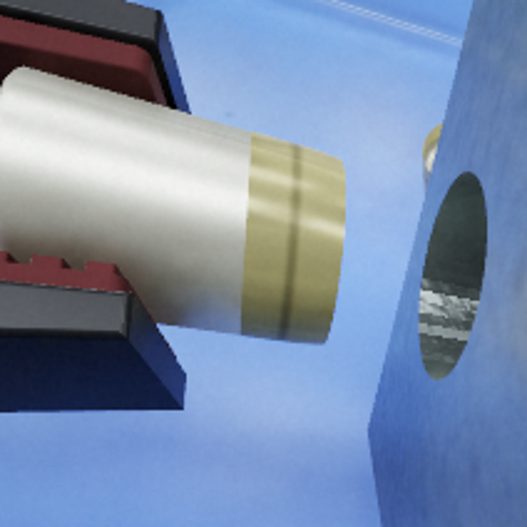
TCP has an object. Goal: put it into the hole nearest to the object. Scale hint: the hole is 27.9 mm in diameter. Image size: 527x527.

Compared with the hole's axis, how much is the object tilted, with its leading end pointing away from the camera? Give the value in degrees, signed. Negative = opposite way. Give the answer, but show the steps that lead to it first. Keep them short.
If it were straight, the object would be seen about 84° from end-on
It's seen about 83° from end-on
Its rear end leans 84 - 83 = 1° towards the camera, so its leading end points away from the camera
So: 1
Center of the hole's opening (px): (447, 280)
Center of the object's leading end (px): (329, 255)
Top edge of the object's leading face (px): (339, 158)
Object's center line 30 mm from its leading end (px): (32, 194)
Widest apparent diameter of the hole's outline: 210 px
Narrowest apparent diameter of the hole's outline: 61 px
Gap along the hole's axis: 15.6 mm
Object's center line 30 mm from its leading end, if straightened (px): (33, 192)
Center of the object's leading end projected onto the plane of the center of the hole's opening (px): (444, 279)
